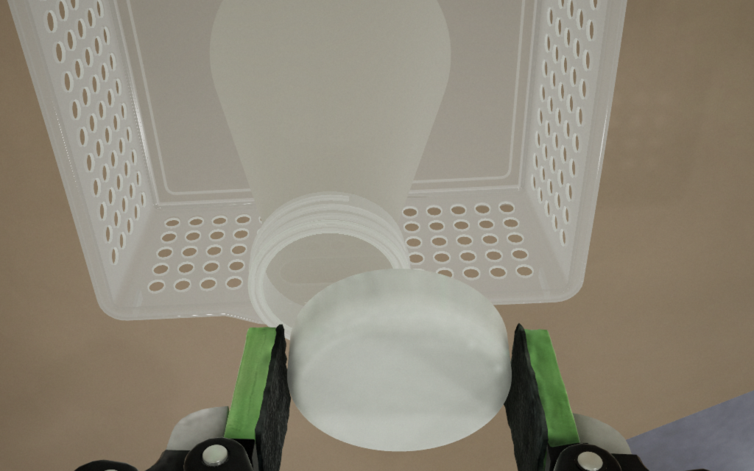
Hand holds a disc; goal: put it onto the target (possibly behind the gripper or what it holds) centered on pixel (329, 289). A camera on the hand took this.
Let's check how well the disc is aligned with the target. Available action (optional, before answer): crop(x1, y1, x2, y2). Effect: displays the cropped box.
crop(100, 21, 550, 471)
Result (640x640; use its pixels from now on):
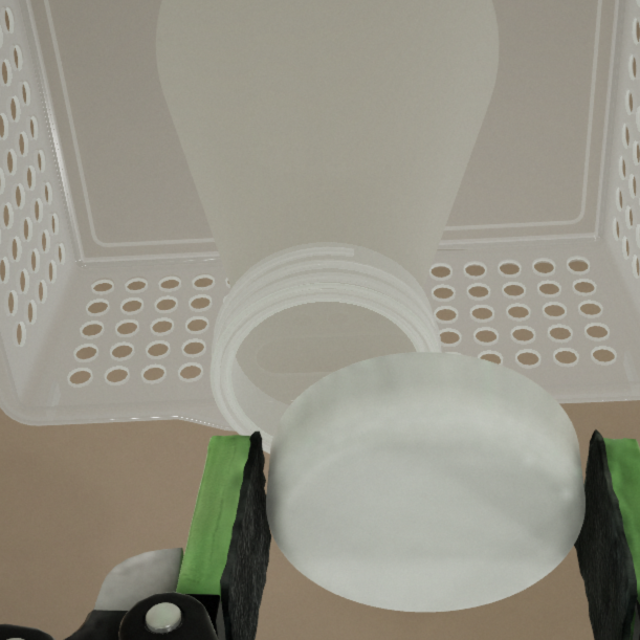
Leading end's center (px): (424, 459)
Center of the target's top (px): (326, 382)
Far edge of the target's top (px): (332, 468)
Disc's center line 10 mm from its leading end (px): (425, 505)
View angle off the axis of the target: 39°
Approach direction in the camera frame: [-0.04, -0.58, 0.81]
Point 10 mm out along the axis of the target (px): (326, 415)
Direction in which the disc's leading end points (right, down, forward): [0.01, -0.66, 0.75]
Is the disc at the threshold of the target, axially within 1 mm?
No
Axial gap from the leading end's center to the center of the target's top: 28.6 mm
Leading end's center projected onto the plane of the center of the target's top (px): (414, 356)
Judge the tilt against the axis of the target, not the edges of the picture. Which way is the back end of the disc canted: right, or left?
It's canted left.
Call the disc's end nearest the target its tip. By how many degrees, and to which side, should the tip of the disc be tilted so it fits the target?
3° to the left
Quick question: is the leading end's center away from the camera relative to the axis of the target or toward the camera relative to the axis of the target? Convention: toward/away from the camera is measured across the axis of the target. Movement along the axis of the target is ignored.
Toward
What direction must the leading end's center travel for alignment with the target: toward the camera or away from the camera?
Away
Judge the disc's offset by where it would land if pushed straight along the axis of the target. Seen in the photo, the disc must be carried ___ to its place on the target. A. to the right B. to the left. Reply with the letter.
B
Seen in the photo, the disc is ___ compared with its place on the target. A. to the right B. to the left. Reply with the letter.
A
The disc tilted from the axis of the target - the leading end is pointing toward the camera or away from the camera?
Toward
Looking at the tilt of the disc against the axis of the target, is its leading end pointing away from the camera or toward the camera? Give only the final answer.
Toward
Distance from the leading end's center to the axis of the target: 18.0 mm
